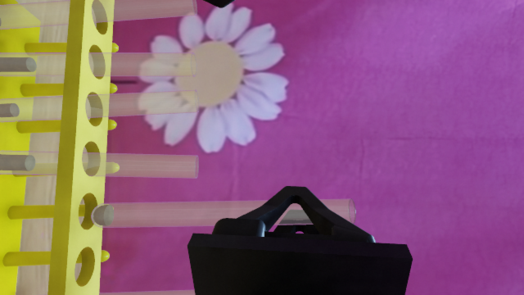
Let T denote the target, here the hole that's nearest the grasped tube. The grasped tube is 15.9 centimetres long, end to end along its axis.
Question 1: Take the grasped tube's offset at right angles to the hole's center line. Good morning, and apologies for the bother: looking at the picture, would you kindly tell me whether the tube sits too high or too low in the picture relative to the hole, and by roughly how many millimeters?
Too low, by 2.7 mm
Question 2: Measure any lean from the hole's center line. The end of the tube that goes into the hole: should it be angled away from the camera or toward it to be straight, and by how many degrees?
Toward the camera, 2°
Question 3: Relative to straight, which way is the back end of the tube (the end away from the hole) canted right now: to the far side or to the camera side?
Camera side
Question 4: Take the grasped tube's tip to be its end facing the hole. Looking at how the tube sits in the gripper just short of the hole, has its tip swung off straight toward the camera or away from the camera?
Its tip has swung 2° away from the camera.
